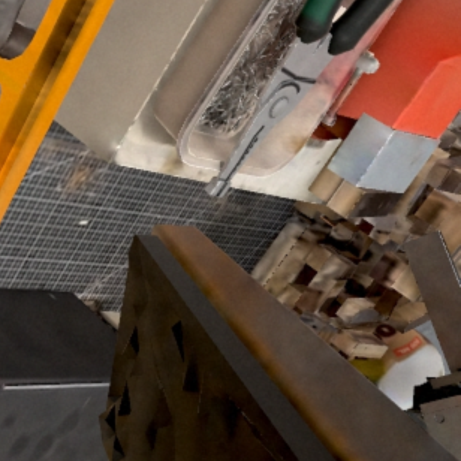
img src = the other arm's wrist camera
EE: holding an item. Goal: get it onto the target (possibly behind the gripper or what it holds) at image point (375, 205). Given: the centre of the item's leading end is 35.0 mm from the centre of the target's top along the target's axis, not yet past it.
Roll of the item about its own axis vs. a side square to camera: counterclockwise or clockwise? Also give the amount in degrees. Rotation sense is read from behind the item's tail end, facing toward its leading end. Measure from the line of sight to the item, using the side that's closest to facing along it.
counterclockwise, 9 deg

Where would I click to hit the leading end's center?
(417, 235)

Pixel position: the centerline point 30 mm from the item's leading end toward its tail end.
(456, 260)

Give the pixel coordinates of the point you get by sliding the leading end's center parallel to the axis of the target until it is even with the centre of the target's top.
(375, 207)

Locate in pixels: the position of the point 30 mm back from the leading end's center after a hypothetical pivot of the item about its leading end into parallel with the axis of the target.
(456, 261)
